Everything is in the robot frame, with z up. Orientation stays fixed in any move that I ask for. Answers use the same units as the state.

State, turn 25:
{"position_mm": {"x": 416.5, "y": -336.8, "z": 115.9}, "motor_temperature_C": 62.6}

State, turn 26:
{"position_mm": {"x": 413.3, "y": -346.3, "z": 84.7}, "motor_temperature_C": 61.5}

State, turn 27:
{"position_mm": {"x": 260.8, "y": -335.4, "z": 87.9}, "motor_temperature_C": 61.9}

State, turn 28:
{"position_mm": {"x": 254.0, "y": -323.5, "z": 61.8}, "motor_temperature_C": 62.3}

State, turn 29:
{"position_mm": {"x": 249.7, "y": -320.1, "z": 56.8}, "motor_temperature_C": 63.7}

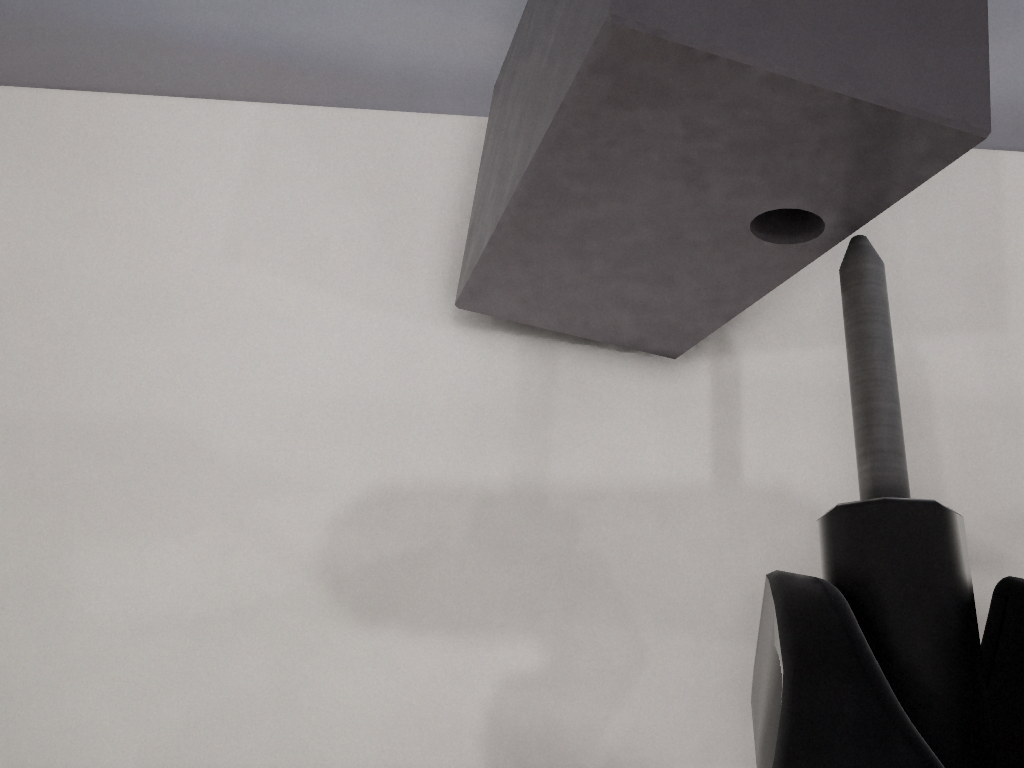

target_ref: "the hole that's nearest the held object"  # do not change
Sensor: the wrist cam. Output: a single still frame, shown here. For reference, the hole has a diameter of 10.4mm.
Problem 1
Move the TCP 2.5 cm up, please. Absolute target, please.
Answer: {"x": 249.7, "y": -320.1, "z": 81.8}

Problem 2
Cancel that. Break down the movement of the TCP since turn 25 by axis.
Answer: {"x": -166.8, "y": 16.7, "z": -59.1}
